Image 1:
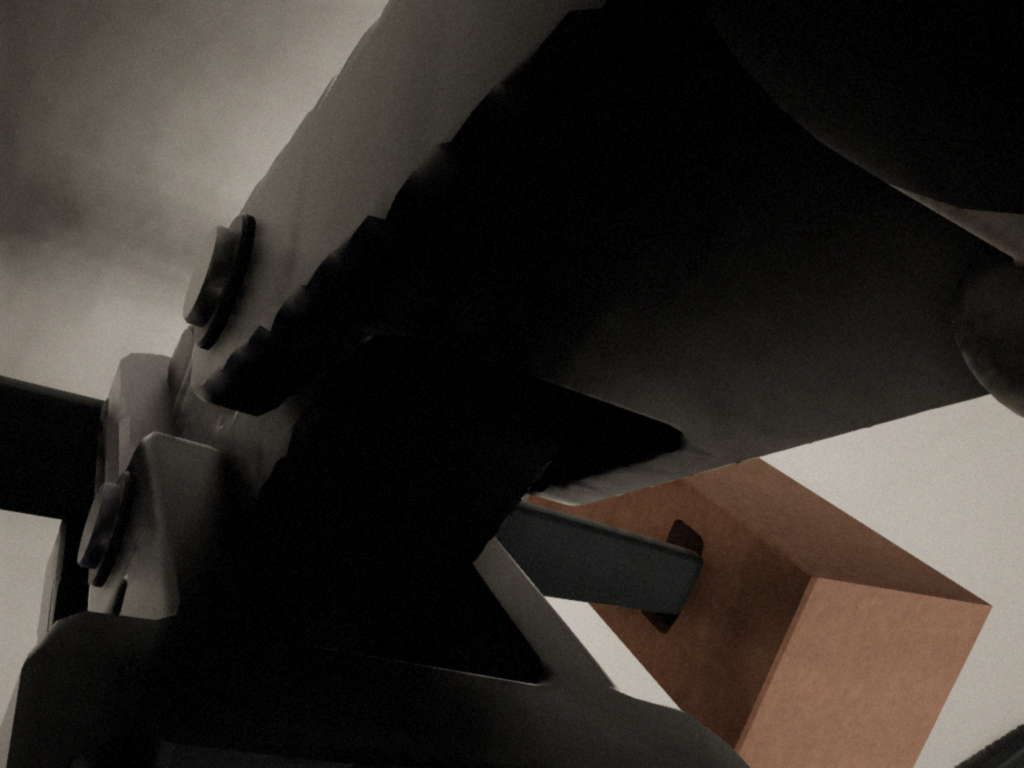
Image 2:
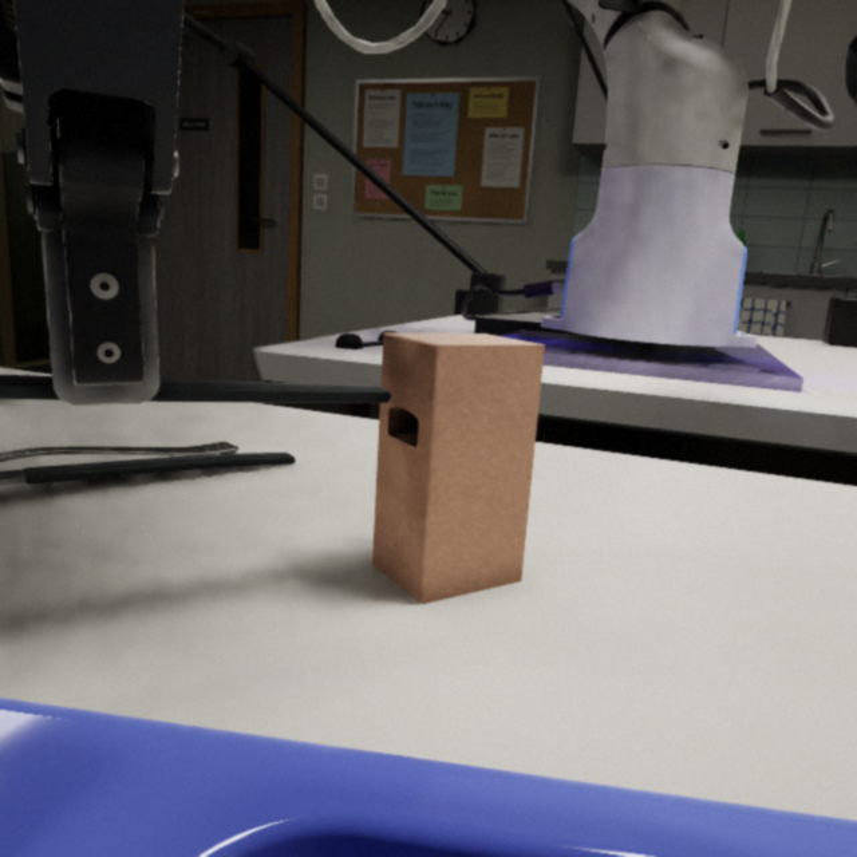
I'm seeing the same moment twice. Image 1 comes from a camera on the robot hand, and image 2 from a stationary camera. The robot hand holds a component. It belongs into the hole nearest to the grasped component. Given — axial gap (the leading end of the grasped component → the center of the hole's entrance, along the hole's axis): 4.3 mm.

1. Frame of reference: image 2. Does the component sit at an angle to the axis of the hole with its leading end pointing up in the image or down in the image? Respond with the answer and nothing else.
Down
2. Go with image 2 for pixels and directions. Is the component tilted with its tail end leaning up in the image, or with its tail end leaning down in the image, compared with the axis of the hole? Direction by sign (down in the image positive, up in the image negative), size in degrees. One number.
-4
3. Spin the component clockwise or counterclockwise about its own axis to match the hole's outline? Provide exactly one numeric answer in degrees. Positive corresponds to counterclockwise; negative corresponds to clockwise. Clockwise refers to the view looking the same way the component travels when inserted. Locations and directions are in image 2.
+1
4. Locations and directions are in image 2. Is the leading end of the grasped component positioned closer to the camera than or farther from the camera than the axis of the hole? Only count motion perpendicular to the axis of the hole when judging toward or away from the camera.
Farther
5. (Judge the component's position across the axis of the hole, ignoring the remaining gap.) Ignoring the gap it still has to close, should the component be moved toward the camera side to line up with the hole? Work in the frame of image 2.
Yes
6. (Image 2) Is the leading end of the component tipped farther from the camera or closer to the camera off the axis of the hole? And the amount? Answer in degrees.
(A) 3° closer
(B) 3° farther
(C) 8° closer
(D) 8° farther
A
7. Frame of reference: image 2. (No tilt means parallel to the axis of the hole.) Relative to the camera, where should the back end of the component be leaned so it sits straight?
Toward the camera
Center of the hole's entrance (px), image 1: [672, 577]
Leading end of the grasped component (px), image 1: [690, 584]
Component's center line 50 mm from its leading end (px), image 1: [393, 521]
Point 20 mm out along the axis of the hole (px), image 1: [568, 562]
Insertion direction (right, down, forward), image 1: [0.86, 0.21, 0.46]
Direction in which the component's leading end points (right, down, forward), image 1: [0.82, 0.26, 0.52]
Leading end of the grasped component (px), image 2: [385, 393]
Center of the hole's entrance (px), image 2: [402, 425]
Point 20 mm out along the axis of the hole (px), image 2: [340, 429]
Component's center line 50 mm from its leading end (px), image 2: [209, 389]
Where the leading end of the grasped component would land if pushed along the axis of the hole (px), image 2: [398, 393]
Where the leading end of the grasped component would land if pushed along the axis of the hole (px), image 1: [712, 587]
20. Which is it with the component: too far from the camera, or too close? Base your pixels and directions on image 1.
Too close to the camera, 9.5 mm.
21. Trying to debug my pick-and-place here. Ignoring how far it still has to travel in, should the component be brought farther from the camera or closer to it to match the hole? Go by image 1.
Farther
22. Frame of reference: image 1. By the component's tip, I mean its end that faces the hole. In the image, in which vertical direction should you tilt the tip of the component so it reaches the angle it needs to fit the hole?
Up
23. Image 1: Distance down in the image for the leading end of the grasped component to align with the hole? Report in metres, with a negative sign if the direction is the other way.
-0.0006
